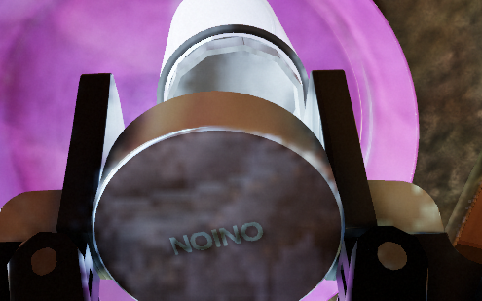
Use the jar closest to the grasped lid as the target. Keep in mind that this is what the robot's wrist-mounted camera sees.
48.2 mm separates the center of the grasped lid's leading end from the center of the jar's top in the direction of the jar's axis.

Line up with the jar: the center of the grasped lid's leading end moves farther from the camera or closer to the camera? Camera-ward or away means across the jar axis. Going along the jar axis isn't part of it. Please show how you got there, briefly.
Leading end at (216, 192), jar at (234, 114)
Gap along the axis ≈ 48.2 mm
Pushed straight on, it lands at (212, 105)
Its miss has a component of 10.8 px closer to the camera
Scale that way ≈ 3.56 px/mm
Offset = 10.8 / 3.56 = 3.0 mm
=> Farther
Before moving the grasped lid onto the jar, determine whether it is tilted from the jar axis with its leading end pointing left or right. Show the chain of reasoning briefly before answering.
Leading end at (216, 192)
10 mm back along its center line: (217, 227)
If it were straight, that would be at (218, 220)
The difference has a component of 1.9 px left
At about 5.75 px/mm, that's 1.9 / 5.75 = 0.3 mm
Its rear end leans asin(0.3 / 10) = 2° that way, so its leading end points right
=> Right
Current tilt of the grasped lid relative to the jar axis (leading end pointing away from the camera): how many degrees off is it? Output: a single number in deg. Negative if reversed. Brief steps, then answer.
If it were straight, the grasped lid would be seen about 28° from end-on
It's seen about 36° from end-on
Its rear end leans 36 - 28 = 8° farther from the camera, so its leading end points closer to the camera
=> -8
